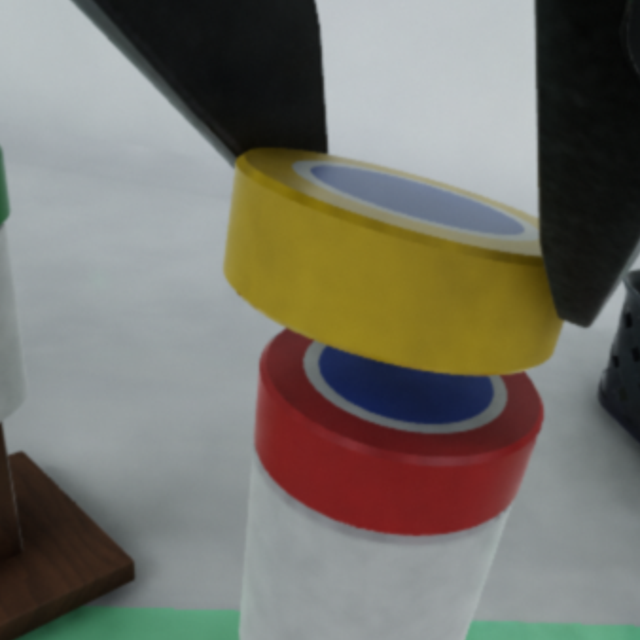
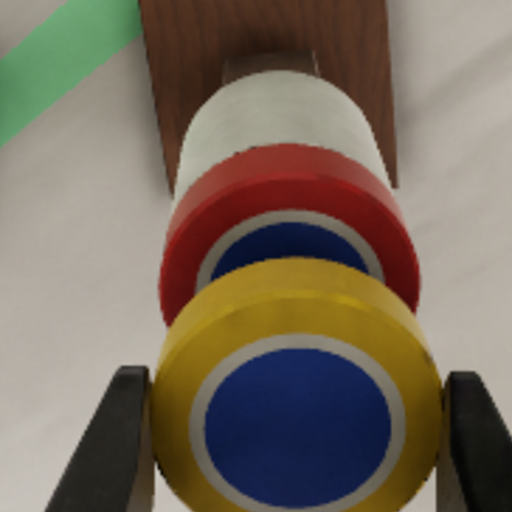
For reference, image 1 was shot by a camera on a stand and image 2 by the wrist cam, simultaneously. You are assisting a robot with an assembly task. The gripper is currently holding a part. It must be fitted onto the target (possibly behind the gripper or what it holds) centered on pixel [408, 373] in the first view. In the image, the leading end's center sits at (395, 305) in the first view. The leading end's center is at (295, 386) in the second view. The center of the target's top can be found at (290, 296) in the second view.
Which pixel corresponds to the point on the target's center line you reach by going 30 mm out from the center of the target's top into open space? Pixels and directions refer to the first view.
(454, 155)

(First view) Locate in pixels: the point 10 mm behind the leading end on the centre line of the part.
(414, 224)

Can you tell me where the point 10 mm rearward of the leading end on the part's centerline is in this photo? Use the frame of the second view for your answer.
(297, 420)

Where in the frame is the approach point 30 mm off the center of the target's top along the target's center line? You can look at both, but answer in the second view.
(300, 415)

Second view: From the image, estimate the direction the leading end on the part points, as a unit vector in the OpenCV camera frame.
[-0.04, -0.41, 0.91]

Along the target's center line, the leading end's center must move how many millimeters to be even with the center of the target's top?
12.8 mm

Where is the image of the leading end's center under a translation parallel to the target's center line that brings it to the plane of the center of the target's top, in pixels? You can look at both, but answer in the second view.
(291, 338)

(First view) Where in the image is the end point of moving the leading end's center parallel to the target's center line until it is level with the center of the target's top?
(378, 393)

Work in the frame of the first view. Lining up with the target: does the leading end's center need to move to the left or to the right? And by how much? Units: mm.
3.4 mm right

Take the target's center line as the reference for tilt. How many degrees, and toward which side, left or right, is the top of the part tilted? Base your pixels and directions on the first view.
2.4 degrees, right

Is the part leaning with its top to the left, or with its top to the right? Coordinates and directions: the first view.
Top to the right

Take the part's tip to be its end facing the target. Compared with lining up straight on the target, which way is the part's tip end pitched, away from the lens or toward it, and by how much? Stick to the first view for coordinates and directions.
Toward the lens, 7.1°

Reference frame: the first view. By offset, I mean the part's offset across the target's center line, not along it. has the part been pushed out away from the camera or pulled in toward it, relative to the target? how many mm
pulled in toward the camera, 6.9 mm

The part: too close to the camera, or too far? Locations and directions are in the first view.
Too close

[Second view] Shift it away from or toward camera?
Toward

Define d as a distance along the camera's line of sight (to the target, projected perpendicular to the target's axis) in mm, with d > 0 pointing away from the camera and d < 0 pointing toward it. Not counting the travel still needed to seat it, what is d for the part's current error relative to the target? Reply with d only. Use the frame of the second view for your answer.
7.7
